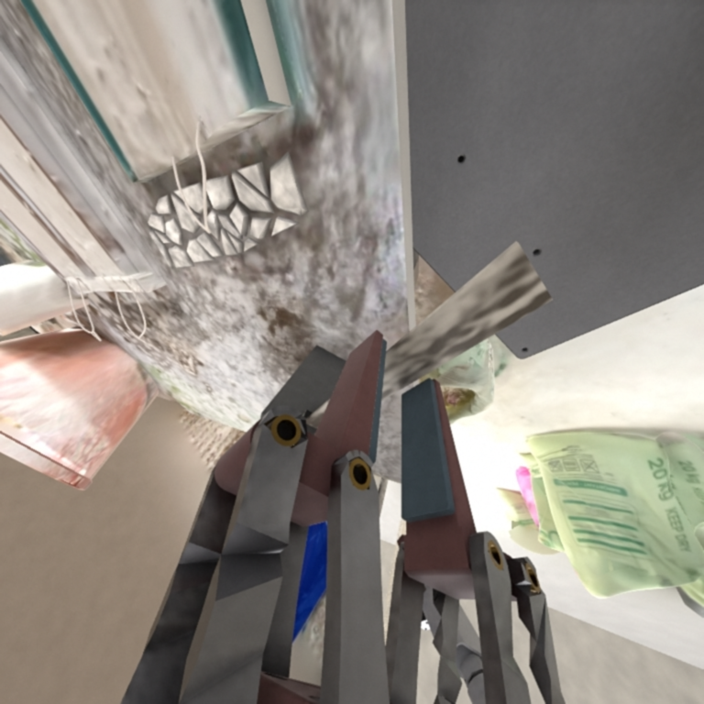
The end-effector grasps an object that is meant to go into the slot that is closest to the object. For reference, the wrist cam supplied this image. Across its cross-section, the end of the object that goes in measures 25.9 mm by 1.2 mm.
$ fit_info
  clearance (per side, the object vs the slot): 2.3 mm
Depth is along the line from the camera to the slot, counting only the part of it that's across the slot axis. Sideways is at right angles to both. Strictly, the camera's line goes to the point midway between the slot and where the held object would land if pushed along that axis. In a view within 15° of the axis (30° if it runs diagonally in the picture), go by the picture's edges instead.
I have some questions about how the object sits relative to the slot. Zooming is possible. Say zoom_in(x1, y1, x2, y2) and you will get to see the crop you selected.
zoom_in(200, 290, 410, 500)
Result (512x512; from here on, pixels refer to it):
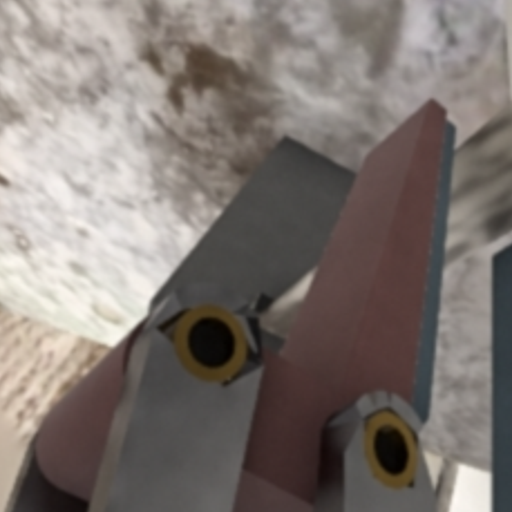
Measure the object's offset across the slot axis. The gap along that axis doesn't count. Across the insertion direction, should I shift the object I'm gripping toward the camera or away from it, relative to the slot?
I should shift it away from the camera.
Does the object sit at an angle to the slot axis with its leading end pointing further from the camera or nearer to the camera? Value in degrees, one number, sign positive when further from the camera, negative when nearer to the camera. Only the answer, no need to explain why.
-11
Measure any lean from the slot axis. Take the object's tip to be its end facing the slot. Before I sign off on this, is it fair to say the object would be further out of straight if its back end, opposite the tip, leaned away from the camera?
Yes
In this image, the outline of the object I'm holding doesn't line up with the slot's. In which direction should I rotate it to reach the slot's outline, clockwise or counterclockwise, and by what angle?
Clockwise, 28°.
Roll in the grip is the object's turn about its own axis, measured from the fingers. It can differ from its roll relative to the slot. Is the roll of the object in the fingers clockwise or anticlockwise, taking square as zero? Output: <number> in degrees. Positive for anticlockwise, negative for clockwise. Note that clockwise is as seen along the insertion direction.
20
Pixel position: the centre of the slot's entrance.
(301, 325)
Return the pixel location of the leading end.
(283, 336)
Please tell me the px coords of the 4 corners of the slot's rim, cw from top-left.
(260, 291), (351, 342), (343, 360), (250, 307)
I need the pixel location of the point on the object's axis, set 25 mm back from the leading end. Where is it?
(337, 299)
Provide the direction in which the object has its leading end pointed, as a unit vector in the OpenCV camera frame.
[-0.63, 0.56, 0.53]
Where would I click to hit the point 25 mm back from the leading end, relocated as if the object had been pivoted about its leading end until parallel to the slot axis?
(304, 295)
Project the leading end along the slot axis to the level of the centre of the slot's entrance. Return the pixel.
(281, 340)
